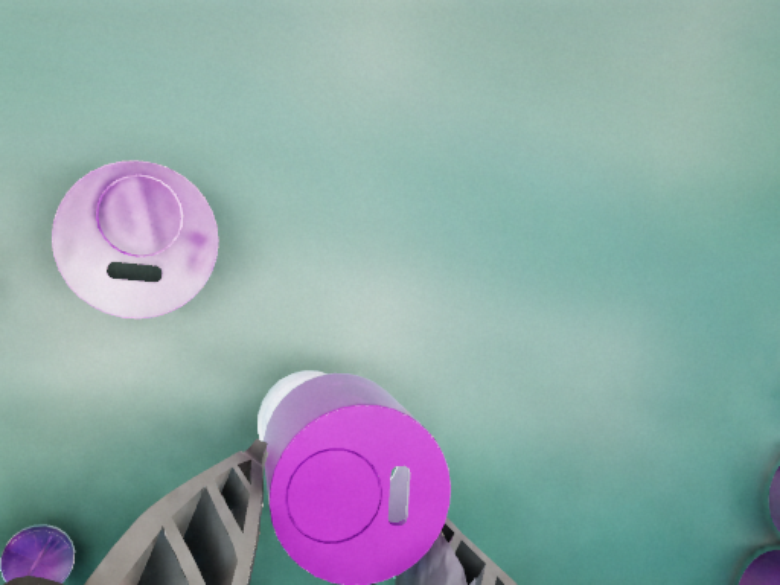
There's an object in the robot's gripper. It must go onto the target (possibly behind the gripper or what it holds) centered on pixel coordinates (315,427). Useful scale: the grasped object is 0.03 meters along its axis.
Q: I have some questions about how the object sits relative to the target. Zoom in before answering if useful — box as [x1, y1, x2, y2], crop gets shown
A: [200, 295, 490, 585]
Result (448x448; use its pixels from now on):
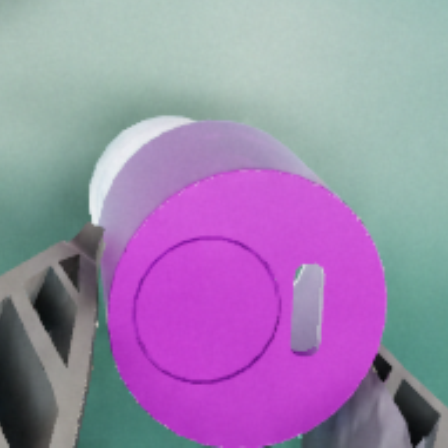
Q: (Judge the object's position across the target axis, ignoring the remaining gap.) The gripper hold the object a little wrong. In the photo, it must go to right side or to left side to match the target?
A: Right side
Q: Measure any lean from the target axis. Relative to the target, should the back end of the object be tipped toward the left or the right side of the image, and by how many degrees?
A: Toward the right side, 8 degrees
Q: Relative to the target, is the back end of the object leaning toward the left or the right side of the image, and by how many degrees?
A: Toward the left side, 8 degrees
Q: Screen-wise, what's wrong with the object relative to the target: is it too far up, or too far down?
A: It's too far up on the screen.
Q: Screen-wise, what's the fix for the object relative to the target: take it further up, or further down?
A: Take it further down on the screen.
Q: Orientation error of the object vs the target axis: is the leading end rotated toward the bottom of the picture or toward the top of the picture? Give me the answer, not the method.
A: Up
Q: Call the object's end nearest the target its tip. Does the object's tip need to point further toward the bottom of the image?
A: Yes
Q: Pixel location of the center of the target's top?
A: (179, 203)
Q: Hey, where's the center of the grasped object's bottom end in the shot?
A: (211, 231)
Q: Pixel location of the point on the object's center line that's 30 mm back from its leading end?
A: (250, 310)
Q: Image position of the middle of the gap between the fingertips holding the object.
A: (229, 221)
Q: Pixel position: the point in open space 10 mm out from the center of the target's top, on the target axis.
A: (196, 218)
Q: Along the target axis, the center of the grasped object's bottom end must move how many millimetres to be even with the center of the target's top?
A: 23.0 mm
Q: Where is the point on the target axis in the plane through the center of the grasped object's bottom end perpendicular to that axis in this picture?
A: (223, 239)
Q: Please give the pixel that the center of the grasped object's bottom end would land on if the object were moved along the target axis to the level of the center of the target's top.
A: (168, 196)
